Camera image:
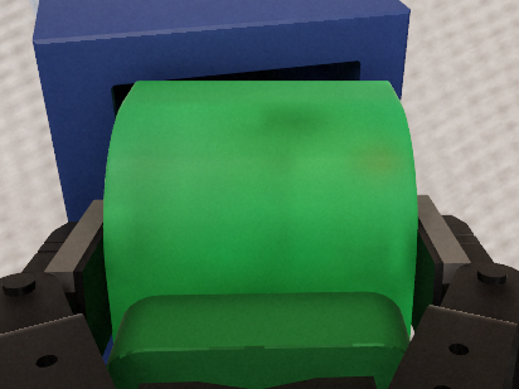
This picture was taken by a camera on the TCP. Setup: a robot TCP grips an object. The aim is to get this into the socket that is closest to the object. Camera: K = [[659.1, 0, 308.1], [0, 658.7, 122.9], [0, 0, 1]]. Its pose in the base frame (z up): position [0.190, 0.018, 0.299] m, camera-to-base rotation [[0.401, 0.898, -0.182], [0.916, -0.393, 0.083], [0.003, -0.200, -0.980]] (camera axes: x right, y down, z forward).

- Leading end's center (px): [264, 195]
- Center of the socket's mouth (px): [244, 177]
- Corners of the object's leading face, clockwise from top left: [134, 80], [390, 80], [377, 294], [151, 298]
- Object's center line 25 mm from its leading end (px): [263, 246]
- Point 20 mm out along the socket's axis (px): [260, 221]
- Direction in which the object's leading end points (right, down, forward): [-0.05, -0.36, 0.93]
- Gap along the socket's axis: 13.0 mm
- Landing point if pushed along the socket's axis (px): [254, 168]
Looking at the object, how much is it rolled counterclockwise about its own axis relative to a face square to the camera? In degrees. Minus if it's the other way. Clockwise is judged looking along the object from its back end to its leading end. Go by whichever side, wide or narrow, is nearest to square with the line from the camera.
1
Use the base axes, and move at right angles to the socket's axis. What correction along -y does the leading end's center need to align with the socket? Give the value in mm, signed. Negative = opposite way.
3.3
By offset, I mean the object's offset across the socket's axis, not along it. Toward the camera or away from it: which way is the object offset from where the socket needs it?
Toward
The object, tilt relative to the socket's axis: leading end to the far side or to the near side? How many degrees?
12° to the far side
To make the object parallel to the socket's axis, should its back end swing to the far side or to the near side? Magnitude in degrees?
12° to the far side
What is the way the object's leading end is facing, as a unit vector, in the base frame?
[-0.51, 0.17, -0.84]
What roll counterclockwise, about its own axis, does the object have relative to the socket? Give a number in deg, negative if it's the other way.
-1
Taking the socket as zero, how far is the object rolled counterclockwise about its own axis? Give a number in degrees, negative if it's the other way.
-1
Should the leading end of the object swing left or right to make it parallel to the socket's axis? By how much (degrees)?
10° left
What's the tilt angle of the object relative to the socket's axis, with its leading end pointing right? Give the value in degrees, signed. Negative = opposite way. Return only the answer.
10
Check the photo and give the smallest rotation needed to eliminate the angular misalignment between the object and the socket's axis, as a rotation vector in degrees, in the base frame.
[-7, 13, 7]
